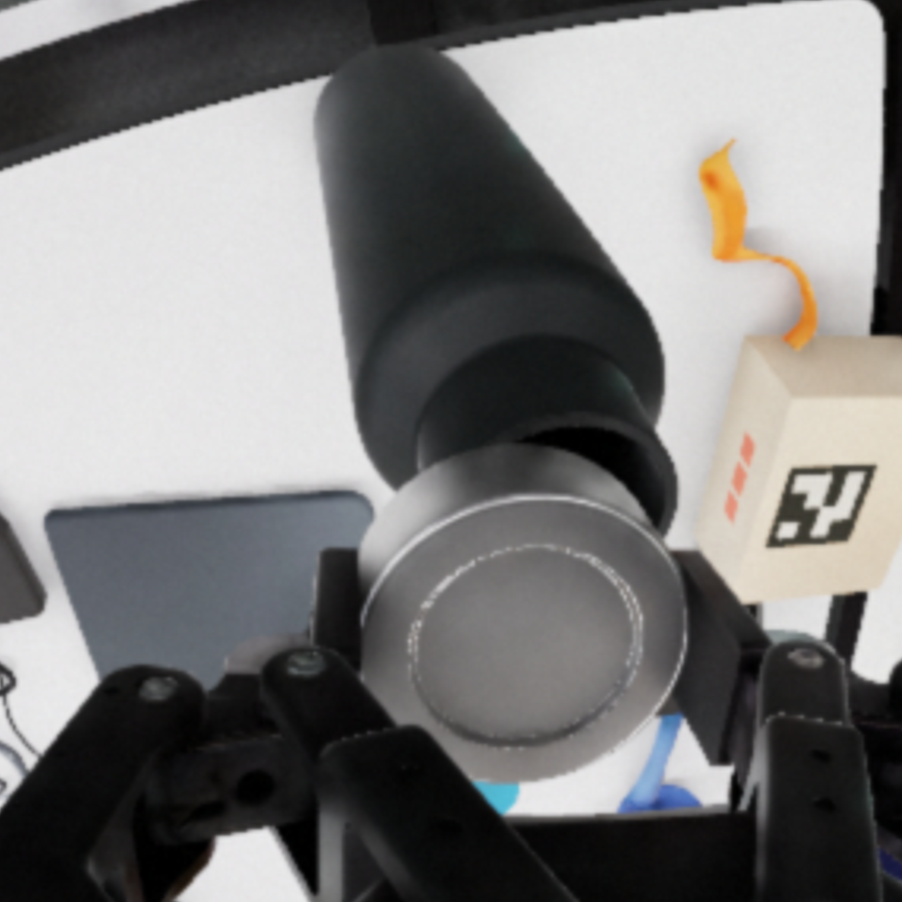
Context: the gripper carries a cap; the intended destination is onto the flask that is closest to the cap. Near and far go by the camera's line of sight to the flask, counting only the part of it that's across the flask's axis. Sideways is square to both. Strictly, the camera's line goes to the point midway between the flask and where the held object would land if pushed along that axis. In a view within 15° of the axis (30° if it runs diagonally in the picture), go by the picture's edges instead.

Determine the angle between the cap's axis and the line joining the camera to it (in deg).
30

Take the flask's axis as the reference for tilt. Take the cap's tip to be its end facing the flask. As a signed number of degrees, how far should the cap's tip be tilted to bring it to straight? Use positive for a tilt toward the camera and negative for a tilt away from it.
+16°

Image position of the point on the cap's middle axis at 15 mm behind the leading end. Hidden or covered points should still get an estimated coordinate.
[520, 632]

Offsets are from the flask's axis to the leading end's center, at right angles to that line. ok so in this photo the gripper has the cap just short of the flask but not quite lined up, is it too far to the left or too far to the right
too far to the left

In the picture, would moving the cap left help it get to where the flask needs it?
No

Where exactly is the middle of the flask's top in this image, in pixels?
[559, 519]

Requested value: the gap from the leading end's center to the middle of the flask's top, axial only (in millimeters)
13.4

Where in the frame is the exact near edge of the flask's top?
[530, 421]

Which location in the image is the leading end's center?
[507, 589]

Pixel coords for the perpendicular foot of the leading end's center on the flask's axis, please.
[577, 567]

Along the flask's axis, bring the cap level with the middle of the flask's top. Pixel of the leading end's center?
[493, 541]

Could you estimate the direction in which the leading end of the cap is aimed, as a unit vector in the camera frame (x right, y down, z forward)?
[-0.01, -0.40, 0.92]

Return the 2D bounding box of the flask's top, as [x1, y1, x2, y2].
[435, 413, 679, 609]

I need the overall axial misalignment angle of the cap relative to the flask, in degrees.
16
